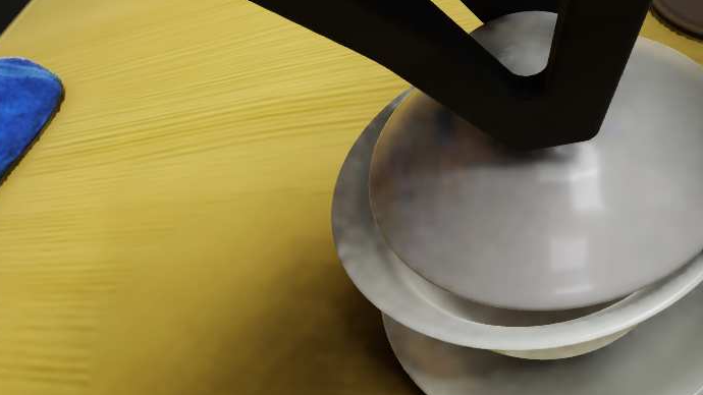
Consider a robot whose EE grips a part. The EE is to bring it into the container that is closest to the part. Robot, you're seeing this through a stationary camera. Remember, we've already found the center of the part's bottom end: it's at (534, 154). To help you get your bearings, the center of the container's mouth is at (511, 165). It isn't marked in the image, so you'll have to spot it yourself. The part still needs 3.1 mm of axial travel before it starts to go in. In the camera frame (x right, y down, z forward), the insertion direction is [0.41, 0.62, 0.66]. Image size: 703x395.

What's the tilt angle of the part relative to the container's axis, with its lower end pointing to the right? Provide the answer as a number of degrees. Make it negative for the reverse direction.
-1.1

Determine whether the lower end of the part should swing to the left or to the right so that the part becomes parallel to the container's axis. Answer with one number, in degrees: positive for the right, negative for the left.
+1.1

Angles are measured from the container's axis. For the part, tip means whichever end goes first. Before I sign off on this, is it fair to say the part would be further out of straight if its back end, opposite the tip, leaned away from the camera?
No

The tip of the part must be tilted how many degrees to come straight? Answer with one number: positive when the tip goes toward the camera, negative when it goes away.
+3.4°

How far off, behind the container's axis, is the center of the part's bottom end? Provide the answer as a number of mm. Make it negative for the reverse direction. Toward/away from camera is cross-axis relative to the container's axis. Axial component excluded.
-1.1

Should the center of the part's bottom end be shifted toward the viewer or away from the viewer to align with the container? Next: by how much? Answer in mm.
away, 1.1 mm
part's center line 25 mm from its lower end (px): (517, 70)
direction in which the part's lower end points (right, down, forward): [0.40, 0.58, 0.71]
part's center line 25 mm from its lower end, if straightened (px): (512, 66)
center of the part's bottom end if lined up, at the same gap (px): (508, 156)
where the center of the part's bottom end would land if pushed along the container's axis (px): (536, 163)
